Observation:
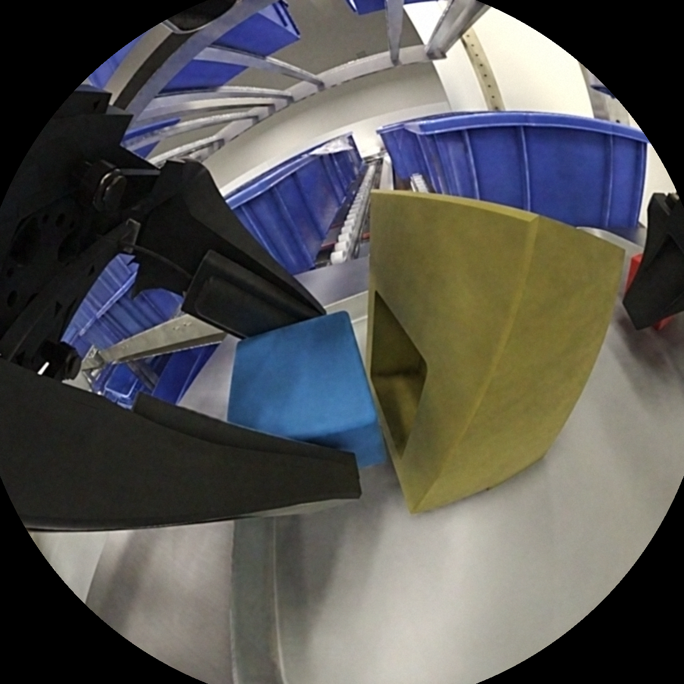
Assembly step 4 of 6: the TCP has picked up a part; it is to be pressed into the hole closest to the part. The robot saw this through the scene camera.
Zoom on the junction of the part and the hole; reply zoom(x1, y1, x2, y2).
zoom(170, 190, 530, 550)
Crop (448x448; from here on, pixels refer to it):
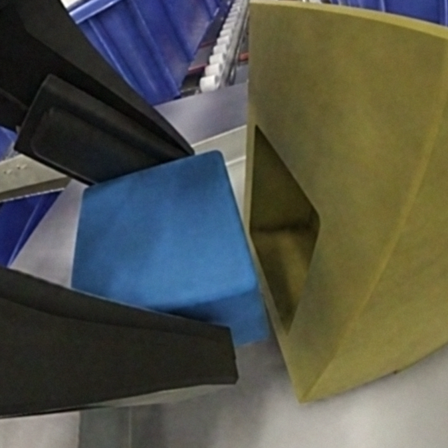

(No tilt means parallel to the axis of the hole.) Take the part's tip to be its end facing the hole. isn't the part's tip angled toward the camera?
yes

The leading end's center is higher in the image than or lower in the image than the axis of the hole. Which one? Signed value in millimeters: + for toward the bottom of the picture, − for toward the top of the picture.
+4

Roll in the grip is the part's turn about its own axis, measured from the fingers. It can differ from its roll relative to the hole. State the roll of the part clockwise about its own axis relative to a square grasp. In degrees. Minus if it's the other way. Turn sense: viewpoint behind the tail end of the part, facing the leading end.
+1.3
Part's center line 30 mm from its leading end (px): [133, 276]

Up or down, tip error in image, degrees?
Up 7.4°
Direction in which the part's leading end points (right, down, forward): [0.96, -0.26, -0.04]
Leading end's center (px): [248, 248]

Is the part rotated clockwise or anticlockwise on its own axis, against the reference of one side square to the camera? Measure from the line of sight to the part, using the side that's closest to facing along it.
Anticlockwise

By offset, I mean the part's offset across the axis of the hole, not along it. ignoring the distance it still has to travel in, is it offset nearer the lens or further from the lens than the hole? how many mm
nearer the lens, 2 mm
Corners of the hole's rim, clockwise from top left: [255, 122], [322, 219], [287, 338], [248, 232]

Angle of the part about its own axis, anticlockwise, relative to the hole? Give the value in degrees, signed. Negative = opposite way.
-11.1

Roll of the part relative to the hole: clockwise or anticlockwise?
Clockwise
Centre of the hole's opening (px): [272, 228]
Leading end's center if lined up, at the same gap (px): [244, 232]
